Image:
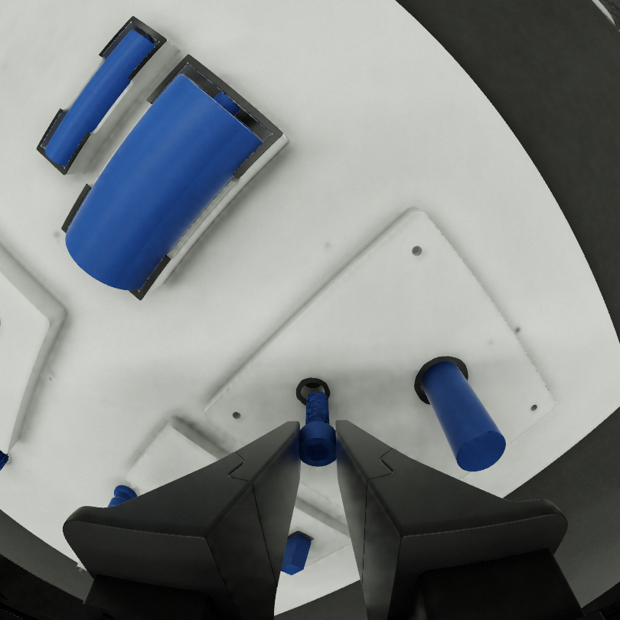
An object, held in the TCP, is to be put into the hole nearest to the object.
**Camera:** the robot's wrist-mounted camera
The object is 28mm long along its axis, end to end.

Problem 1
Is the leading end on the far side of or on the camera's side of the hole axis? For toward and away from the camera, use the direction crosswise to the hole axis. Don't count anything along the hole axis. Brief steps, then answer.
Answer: Leading end at [317, 400], hole at [312, 392]
Gap along the axis ≈ 2.0 mm
Pushed straight in, it lands at [317, 397]
Its miss has a component of 4.6 px away from the camera
Scale that way ≈ 2.24 px/mm
Offset = 4.6 / 2.24 = 2.1 mm
Final answer: Far side
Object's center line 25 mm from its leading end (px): [317, 446]
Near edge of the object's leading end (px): [317, 390]
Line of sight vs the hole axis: 33 degrees
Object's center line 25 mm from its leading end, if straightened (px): [318, 444]
